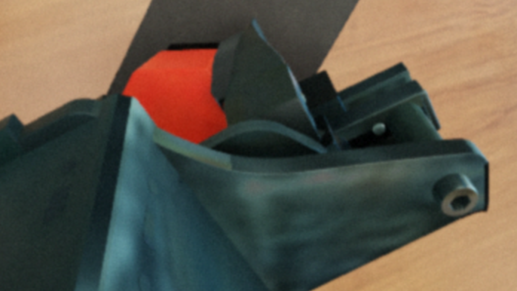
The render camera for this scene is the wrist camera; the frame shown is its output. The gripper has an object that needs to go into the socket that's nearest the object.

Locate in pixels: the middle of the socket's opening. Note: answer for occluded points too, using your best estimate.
x=202, y=92
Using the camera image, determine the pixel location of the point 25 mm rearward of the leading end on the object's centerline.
x=177, y=130
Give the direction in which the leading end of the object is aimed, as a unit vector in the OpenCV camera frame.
[0.11, -0.20, 0.97]
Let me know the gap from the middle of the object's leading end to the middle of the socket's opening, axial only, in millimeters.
11.3 mm
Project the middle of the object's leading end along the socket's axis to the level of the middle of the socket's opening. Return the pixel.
x=202, y=93
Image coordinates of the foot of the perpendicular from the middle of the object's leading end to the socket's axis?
x=194, y=101
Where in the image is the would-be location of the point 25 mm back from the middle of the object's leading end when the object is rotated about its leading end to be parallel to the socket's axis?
x=172, y=125
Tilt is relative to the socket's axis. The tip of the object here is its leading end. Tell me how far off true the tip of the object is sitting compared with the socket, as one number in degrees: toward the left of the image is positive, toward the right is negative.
3°
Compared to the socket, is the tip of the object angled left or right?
Left.
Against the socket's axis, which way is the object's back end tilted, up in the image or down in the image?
down
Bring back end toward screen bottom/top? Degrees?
Toward screen top, 2°
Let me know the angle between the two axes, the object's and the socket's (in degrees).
4 deg
